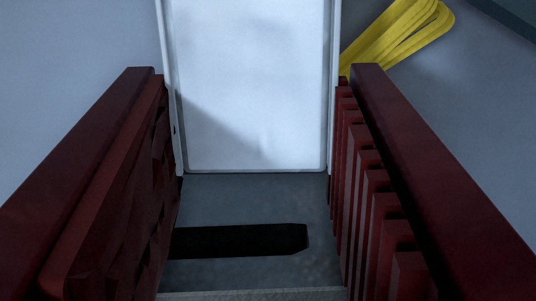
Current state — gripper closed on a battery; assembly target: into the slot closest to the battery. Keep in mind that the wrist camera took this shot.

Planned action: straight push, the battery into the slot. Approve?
Not yet. Roll the battery 2° counterclockwise, as seen from its rear end. Move the battery 5.8 mm left. Then guide it straight in.
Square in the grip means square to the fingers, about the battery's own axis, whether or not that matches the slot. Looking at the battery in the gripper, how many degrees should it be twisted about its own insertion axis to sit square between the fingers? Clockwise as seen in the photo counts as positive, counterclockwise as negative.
-2°
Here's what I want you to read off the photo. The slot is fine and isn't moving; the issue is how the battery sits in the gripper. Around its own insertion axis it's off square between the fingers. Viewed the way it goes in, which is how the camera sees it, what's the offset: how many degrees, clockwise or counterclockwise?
2 degrees clockwise
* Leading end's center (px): (255,172)
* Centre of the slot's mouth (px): (222,241)
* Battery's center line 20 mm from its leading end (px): (249,41)
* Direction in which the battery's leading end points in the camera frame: [0.03, 0.89, 0.46]
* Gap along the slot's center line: 12.2 mm
